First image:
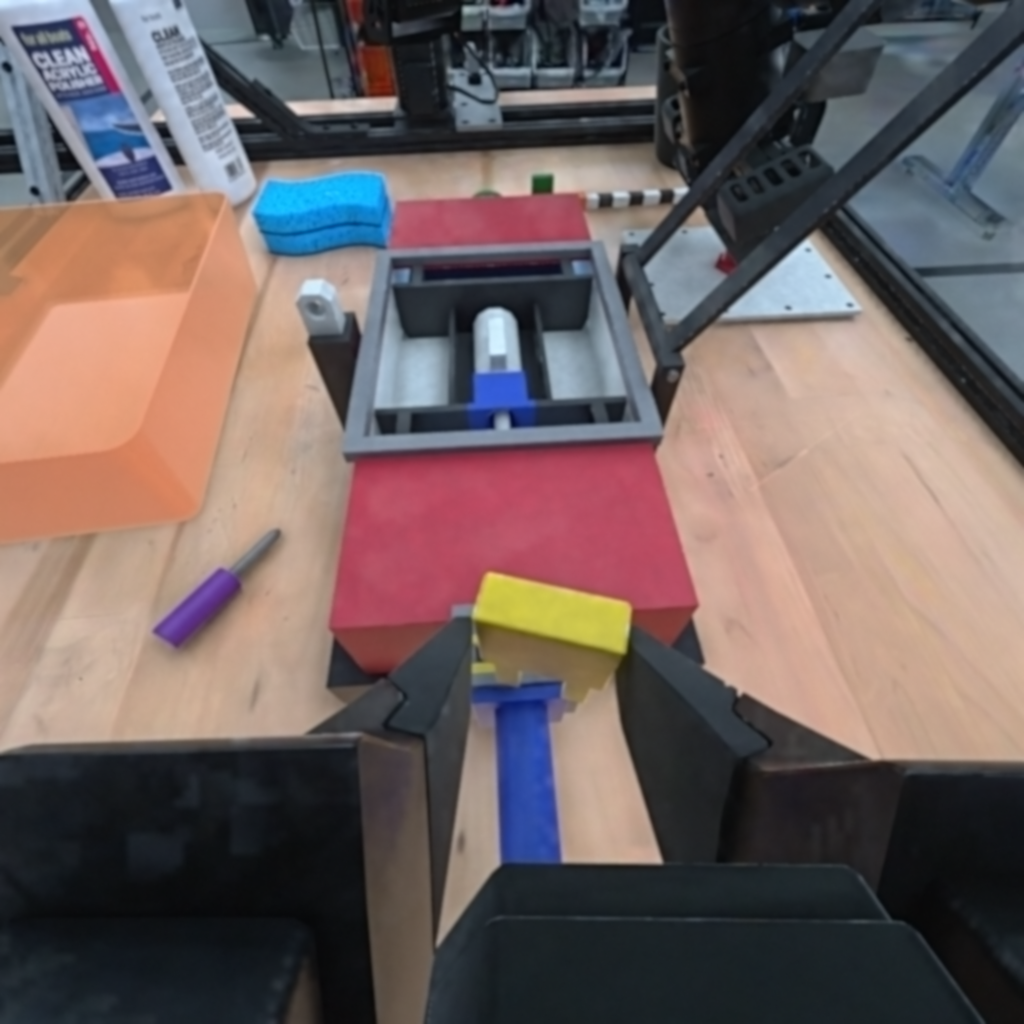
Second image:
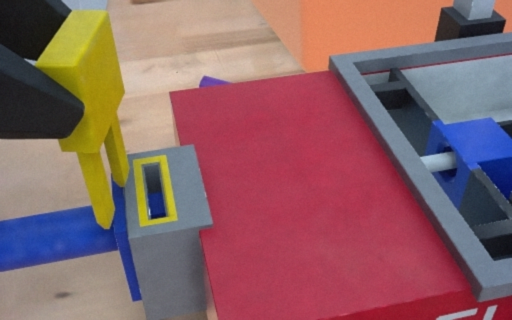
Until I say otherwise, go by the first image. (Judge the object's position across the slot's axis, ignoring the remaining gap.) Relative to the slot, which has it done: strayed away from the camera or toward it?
toward
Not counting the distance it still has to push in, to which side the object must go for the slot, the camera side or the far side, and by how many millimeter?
To the far side, 11.8 mm.
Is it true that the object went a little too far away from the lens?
No
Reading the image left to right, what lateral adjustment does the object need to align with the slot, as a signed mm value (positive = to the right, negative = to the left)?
-7.5 mm
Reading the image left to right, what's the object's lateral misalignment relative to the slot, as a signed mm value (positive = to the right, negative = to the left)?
+7.5 mm
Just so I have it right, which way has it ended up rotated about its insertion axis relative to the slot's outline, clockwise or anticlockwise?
Clockwise
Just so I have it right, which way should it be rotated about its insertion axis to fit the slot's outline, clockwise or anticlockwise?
Anticlockwise
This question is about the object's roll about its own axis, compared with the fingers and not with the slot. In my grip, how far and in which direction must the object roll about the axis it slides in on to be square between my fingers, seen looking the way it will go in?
13° counterclockwise
